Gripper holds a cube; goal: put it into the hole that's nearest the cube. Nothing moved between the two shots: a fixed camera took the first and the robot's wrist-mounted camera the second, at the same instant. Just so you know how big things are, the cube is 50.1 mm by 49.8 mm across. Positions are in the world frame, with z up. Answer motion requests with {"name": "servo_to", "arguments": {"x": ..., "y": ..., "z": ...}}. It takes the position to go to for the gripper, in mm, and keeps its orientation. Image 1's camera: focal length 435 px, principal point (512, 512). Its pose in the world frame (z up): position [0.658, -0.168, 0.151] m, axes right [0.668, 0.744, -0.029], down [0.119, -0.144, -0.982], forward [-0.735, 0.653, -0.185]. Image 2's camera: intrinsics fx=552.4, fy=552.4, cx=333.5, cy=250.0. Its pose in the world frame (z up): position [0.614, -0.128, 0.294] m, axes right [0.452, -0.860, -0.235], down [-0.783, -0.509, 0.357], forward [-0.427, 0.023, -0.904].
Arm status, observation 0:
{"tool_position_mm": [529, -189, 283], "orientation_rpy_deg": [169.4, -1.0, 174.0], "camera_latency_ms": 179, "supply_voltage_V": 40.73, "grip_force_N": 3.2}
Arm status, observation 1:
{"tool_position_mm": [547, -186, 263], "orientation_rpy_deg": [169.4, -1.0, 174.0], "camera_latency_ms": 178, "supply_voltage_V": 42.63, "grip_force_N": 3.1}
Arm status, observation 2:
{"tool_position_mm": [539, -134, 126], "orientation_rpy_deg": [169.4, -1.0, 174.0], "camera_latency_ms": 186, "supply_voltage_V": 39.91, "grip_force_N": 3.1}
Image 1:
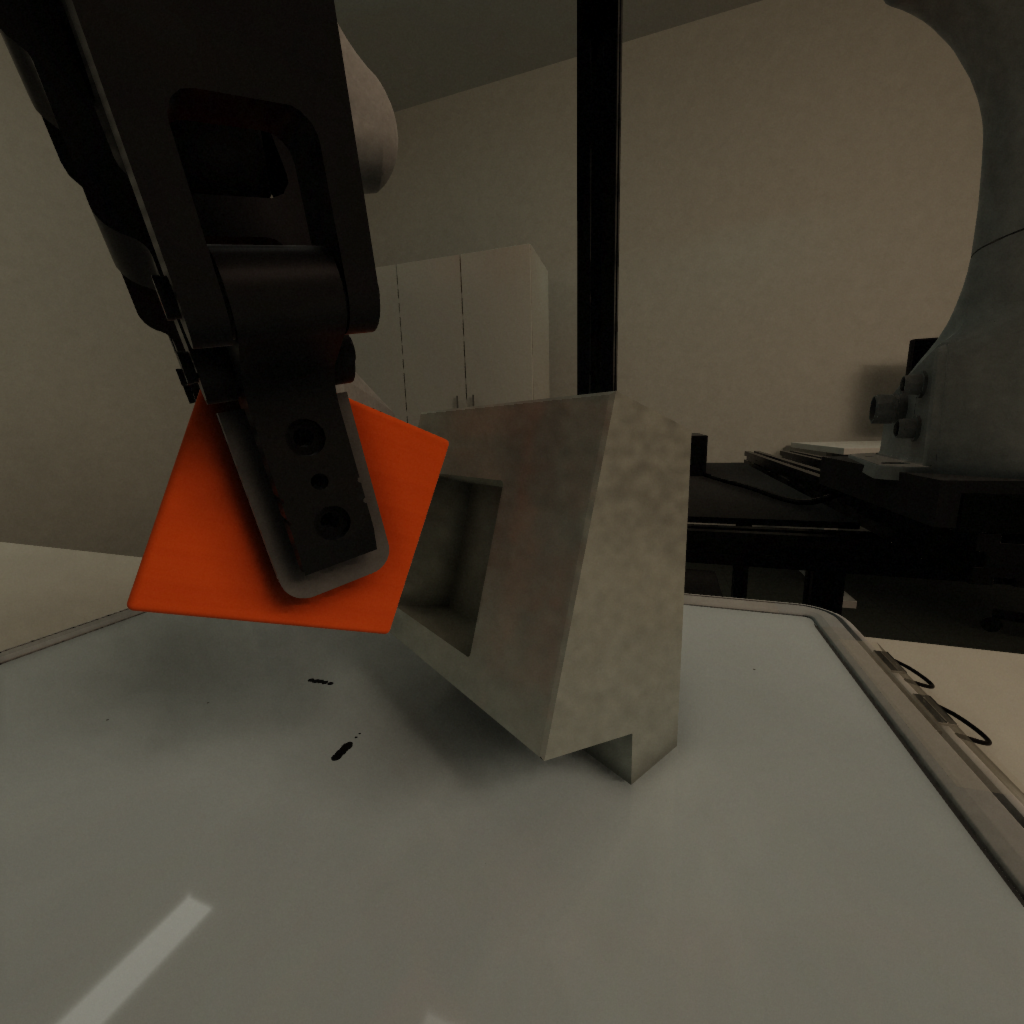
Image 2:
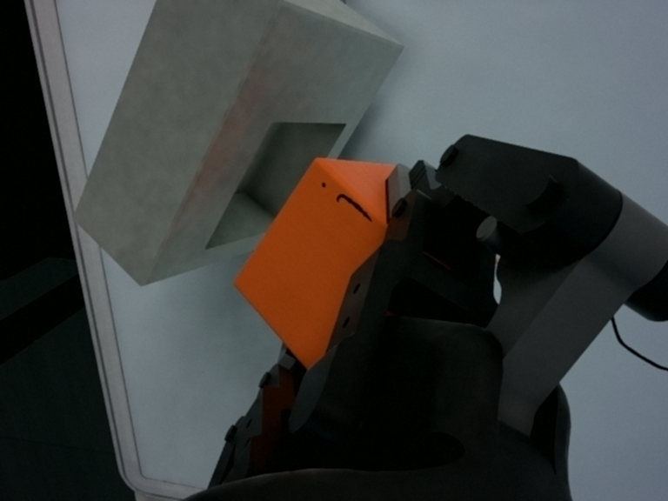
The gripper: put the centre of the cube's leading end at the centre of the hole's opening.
{"name": "servo_to", "arguments": {"x": 538, "y": -115, "z": 112}}
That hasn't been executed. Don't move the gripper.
{"name": "servo_to", "arguments": {"x": 539, "y": -134, "z": 126}}
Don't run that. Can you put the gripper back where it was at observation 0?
{"name": "servo_to", "arguments": {"x": 529, "y": -189, "z": 283}}
